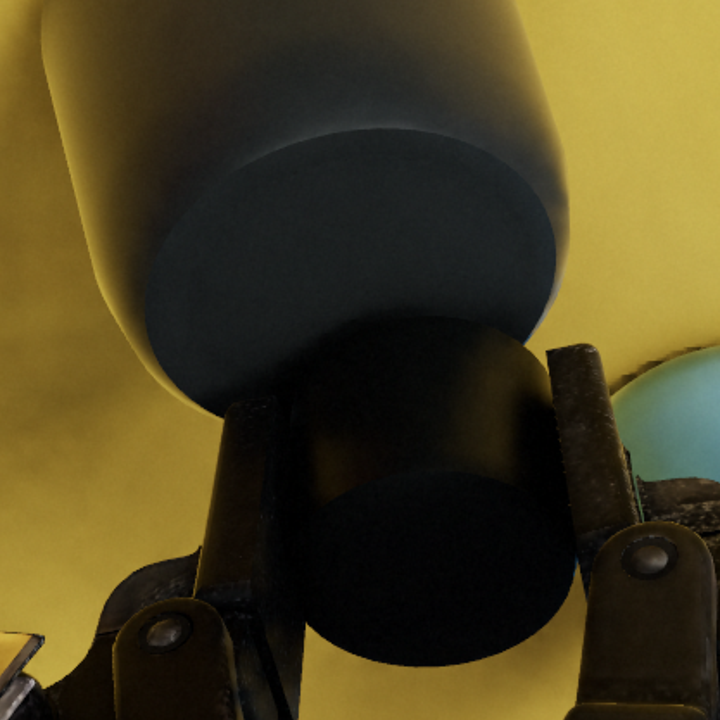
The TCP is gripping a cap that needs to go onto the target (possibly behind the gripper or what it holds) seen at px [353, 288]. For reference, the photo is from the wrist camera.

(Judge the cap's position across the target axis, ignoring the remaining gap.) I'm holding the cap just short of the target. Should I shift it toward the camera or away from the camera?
I should shift it toward the camera.
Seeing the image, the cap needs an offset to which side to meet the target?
The left
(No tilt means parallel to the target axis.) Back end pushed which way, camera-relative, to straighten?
Away from the camera.
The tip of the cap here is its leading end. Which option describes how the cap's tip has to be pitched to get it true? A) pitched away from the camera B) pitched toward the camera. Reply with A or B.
B
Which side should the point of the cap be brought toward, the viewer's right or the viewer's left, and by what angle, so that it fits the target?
The viewer's left, 9°
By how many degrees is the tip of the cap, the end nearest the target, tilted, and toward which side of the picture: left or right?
9° to the right
